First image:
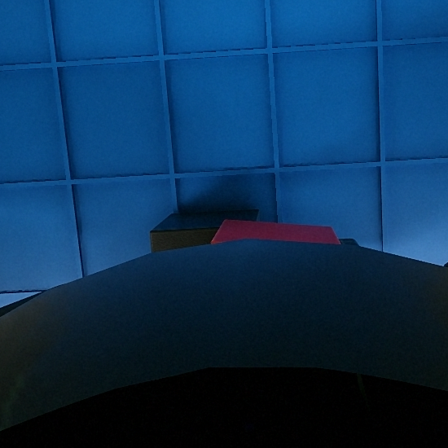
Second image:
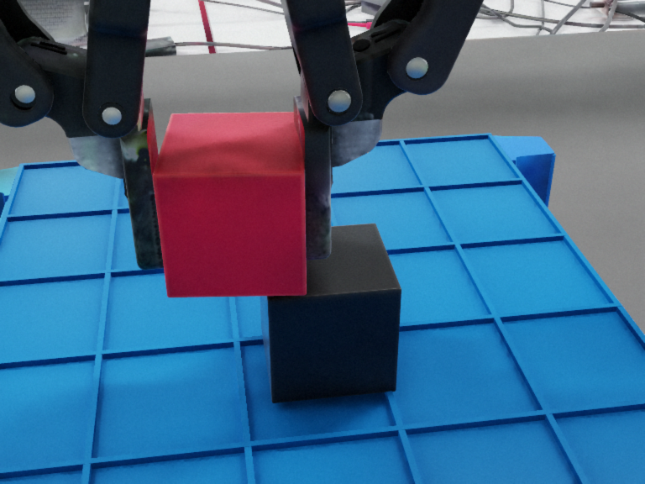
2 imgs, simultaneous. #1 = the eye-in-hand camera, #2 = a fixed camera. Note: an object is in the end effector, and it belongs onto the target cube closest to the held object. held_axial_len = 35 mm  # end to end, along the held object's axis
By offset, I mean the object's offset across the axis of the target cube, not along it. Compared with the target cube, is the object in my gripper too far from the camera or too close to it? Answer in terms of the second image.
It's too close to the camera.
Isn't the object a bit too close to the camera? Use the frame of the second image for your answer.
Yes
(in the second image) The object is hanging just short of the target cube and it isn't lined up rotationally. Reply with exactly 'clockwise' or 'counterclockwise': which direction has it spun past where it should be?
clockwise
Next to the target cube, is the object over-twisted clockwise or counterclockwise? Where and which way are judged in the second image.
clockwise
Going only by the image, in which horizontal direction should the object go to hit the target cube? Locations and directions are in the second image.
Rightward
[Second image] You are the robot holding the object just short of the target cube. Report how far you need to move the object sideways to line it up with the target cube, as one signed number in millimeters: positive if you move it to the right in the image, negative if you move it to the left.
+22.9 mm
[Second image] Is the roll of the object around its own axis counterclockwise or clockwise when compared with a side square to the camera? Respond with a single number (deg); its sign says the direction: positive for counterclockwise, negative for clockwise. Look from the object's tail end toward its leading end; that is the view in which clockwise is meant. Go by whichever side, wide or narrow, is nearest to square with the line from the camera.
-5
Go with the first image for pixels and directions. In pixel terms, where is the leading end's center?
[274, 275]
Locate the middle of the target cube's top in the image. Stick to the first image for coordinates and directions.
[205, 279]
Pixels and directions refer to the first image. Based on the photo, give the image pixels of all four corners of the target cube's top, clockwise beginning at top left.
[148, 230], [255, 225], [261, 327], [158, 332]
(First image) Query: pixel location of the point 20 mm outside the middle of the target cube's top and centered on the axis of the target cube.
[196, 299]
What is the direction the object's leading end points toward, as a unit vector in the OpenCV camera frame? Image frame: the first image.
[0.02, -0.15, 0.99]
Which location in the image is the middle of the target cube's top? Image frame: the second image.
[325, 258]
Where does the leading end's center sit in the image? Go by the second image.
[240, 259]
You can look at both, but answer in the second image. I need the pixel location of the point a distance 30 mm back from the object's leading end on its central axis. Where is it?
[234, 158]
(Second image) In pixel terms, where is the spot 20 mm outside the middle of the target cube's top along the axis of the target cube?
[325, 193]
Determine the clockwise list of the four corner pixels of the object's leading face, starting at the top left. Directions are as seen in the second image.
[182, 226], [305, 224], [306, 296], [167, 298]
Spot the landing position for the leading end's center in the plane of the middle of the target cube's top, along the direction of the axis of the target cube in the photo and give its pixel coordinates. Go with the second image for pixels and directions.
[241, 267]
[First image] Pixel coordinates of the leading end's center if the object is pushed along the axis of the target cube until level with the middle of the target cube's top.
[274, 272]
